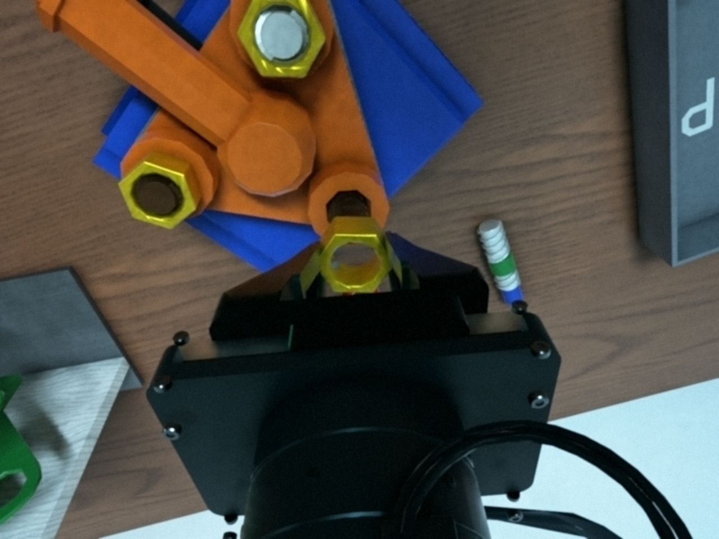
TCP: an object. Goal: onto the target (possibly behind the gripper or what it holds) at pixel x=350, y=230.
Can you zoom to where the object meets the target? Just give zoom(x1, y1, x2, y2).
zoom(300, 180, 430, 310)
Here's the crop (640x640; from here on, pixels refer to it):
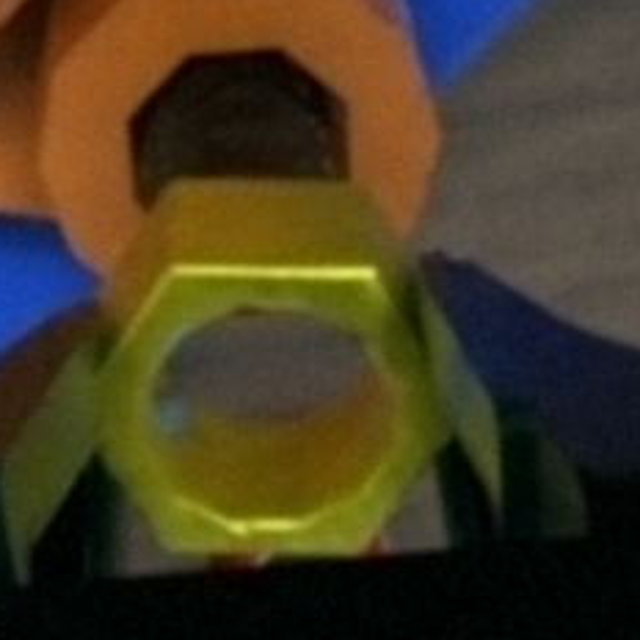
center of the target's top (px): (247, 246)
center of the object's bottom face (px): (264, 322)
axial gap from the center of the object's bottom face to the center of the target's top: 20.1 mm
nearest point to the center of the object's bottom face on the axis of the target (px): (264, 352)
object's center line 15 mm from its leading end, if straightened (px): (279, 411)
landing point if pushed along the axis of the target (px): (247, 218)
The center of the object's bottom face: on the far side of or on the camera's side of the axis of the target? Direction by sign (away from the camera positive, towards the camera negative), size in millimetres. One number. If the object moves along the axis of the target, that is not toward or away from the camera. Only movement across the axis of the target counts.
-3.2
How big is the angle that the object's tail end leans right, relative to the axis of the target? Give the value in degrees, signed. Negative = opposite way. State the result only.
-3.7
